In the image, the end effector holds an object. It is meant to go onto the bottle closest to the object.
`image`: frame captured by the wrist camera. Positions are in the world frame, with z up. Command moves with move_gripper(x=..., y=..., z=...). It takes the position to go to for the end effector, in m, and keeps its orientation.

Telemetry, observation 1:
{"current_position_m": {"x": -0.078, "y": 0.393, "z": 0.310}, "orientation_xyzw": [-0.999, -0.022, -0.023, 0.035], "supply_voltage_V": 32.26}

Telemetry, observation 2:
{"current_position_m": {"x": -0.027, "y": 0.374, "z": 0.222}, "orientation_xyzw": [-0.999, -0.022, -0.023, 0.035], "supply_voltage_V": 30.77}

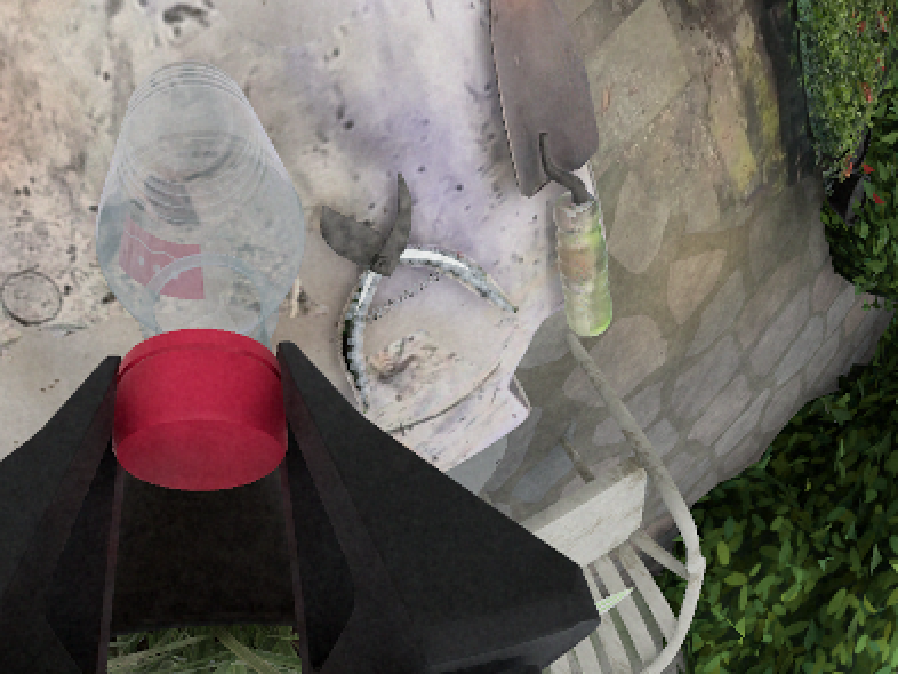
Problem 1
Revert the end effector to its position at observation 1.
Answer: move_gripper(x=-0.078, y=0.393, z=0.310)

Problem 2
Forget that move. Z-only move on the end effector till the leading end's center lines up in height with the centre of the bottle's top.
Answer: move_gripper(x=-0.027, y=0.374, z=0.213)

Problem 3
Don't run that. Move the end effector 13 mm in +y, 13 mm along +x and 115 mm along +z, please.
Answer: move_gripper(x=-0.014, y=0.387, z=0.337)
